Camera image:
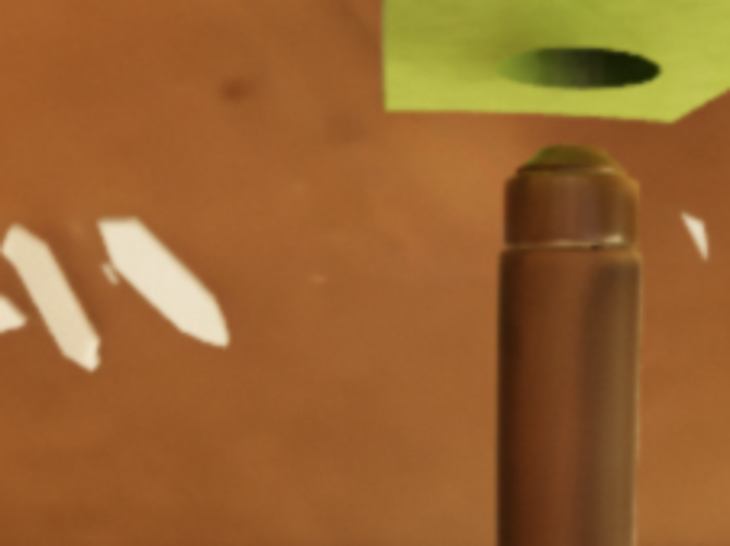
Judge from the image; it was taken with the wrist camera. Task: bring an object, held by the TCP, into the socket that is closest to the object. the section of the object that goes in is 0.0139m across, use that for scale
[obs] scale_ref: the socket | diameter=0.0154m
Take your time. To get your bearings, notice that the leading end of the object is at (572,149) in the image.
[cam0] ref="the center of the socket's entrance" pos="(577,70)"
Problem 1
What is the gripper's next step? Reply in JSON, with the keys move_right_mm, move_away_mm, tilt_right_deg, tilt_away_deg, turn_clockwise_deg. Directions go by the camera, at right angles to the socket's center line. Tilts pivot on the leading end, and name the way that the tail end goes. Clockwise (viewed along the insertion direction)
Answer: {"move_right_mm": 0.4, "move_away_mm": -4.6, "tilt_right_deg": 0, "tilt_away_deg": -1, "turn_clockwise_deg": 0}
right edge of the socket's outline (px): (661,72)
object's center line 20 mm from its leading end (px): (568,349)
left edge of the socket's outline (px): (494,70)
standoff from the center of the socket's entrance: 7.0 mm
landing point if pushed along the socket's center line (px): (573,81)
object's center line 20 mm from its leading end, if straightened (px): (569,350)
